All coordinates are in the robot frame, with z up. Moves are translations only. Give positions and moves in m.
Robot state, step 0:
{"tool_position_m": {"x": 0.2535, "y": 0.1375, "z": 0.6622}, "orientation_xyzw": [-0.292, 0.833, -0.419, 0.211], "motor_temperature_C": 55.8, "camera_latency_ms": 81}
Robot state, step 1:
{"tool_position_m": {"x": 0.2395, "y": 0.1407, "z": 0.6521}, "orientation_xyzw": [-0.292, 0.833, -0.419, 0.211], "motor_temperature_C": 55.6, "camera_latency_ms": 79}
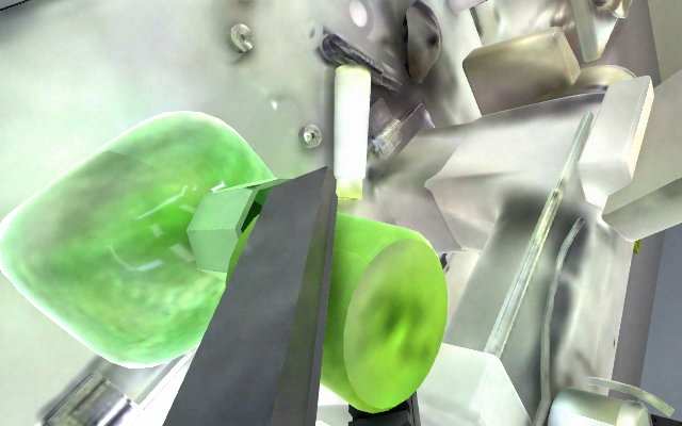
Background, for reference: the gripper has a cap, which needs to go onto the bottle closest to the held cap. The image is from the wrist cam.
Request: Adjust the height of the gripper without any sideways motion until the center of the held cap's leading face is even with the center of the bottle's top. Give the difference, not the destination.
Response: {"x": 0.0000, "y": 0.0000, "z": -0.0074}
